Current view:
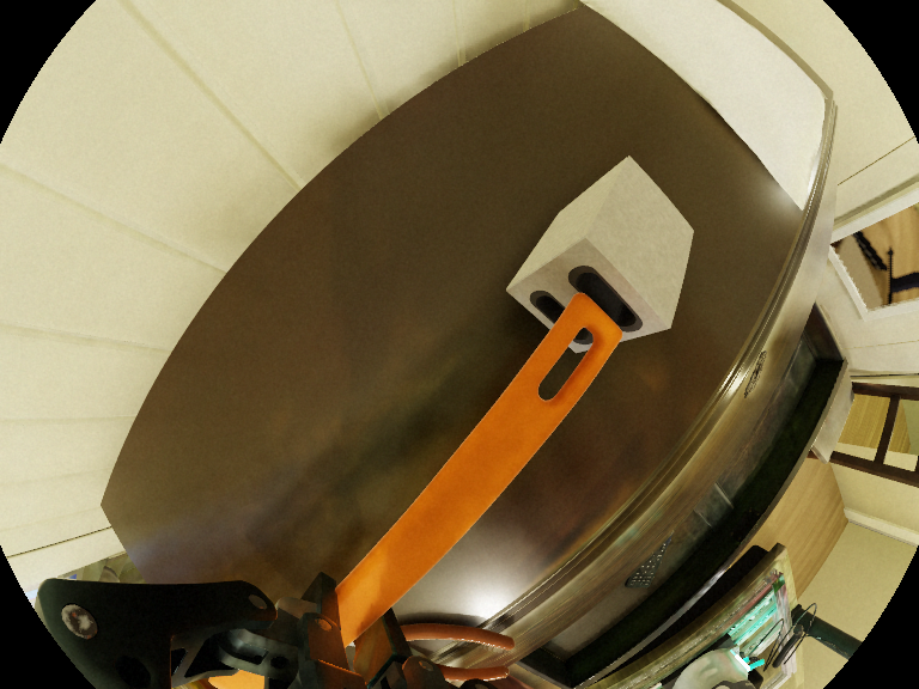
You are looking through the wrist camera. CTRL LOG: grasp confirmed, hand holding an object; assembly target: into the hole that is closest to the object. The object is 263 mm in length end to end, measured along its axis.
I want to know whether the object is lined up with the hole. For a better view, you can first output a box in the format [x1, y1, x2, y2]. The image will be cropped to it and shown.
[430, 170, 770, 510]
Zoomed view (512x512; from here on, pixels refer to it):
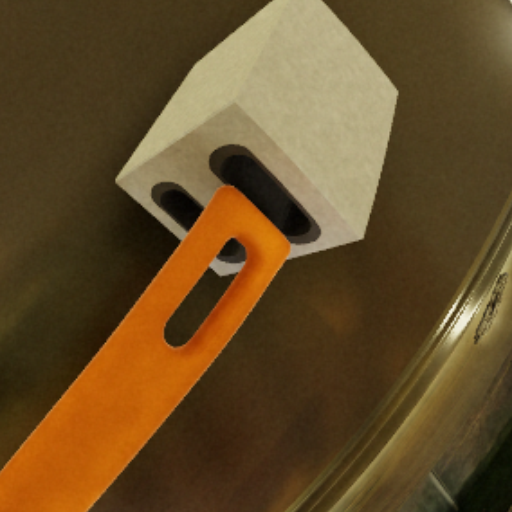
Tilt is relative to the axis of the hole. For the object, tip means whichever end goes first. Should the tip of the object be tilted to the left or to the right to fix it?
The tip should be tilted to the left.
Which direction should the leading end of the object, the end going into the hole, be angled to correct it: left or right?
left
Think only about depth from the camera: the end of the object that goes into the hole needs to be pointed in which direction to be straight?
Away from the camera
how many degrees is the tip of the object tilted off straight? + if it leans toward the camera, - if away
+15.4°
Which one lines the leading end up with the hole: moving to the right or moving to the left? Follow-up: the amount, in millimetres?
Left, 0.4 mm
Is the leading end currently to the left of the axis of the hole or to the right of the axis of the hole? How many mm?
Right, 0.4 mm
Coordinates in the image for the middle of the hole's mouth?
(266, 197)
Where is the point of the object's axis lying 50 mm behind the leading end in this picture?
(115, 412)
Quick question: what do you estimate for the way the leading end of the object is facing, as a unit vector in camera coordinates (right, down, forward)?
[0.61, -0.79, 0.05]
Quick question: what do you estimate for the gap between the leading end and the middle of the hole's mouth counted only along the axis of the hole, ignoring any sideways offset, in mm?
4.3 mm
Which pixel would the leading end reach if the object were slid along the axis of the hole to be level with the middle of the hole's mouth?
(267, 198)
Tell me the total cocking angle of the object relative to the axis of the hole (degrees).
17.4°
